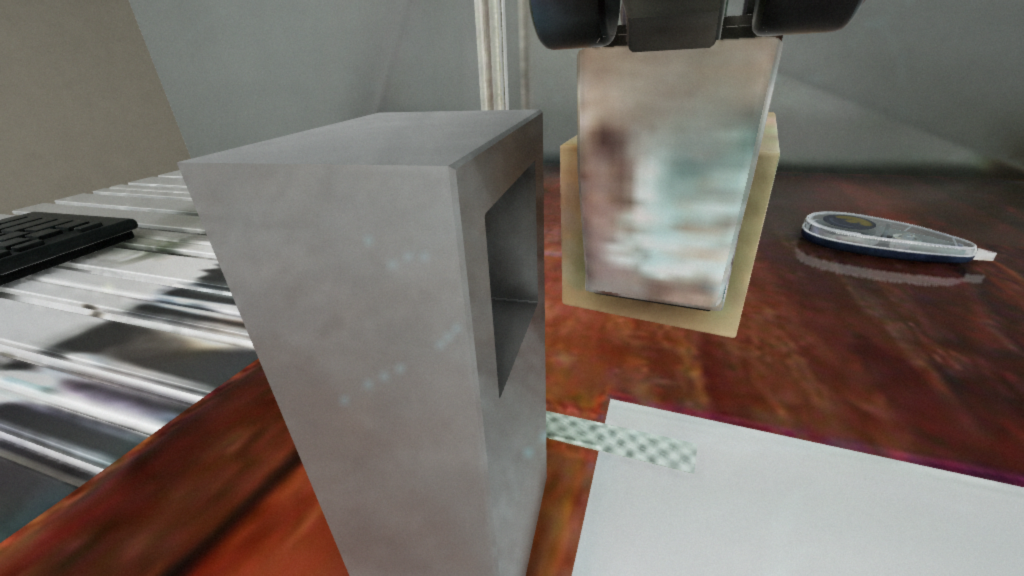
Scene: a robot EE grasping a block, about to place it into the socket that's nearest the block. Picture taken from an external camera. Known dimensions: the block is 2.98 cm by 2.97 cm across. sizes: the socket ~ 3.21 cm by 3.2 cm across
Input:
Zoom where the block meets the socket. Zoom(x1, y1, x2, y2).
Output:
zoom(320, 0, 890, 570)
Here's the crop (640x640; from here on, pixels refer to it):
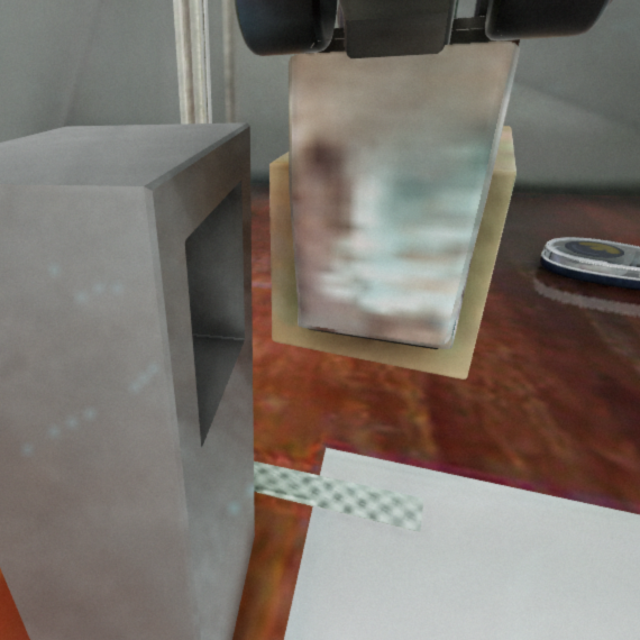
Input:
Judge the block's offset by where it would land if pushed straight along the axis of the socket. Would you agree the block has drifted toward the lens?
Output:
No
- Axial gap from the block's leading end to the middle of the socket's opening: 10.1 mm
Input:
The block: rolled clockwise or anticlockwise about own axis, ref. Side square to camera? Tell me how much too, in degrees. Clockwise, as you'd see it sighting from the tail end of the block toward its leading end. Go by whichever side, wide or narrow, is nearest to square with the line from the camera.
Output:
21° anticlockwise
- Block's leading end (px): (299, 229)
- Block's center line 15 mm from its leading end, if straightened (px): (388, 232)
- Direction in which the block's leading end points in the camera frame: [-0.89, -0.17, 0.42]
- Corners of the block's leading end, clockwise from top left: (268, 162), (326, 125), (320, 272), (271, 342)
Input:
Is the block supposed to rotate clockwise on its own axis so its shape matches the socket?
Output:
Yes
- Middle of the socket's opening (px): (223, 304)
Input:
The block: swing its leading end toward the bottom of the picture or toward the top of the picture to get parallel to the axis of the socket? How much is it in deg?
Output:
4° down
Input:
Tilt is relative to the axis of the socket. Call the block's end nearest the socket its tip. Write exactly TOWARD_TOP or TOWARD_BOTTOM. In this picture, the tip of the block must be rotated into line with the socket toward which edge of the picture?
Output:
TOWARD_BOTTOM
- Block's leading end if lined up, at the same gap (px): (286, 308)
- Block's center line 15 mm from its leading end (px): (387, 237)
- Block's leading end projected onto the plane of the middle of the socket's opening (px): (244, 227)
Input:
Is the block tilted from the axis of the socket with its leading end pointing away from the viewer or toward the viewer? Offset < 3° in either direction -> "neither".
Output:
Away
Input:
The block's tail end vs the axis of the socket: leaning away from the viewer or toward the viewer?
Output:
Toward
